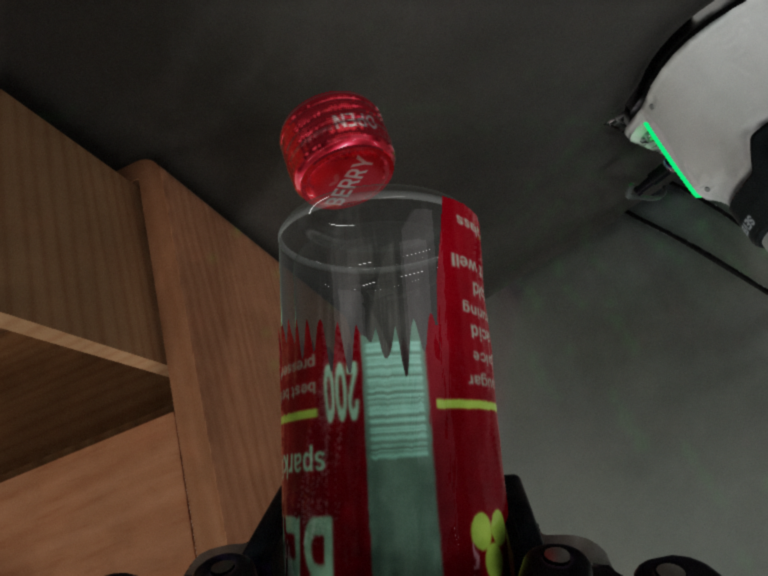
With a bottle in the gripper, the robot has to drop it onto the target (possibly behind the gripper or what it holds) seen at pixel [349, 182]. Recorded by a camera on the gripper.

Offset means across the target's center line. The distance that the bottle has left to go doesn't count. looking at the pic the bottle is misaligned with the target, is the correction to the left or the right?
to the left

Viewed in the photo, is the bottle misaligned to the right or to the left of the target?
Right
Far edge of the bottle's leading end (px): [389, 254]
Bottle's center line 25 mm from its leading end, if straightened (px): [406, 303]
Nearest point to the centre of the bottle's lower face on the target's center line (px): [356, 203]

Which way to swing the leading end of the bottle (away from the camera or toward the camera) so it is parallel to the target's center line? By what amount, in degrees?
5° away
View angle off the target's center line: 55°

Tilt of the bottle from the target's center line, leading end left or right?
Right
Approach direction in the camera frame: [-0.30, -0.86, 0.40]
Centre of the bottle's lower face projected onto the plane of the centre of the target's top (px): [370, 204]
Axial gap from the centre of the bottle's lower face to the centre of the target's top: 7 mm
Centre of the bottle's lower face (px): [377, 223]

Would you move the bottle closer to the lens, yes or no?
Yes

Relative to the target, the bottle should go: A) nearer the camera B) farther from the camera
A
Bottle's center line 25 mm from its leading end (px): [382, 311]
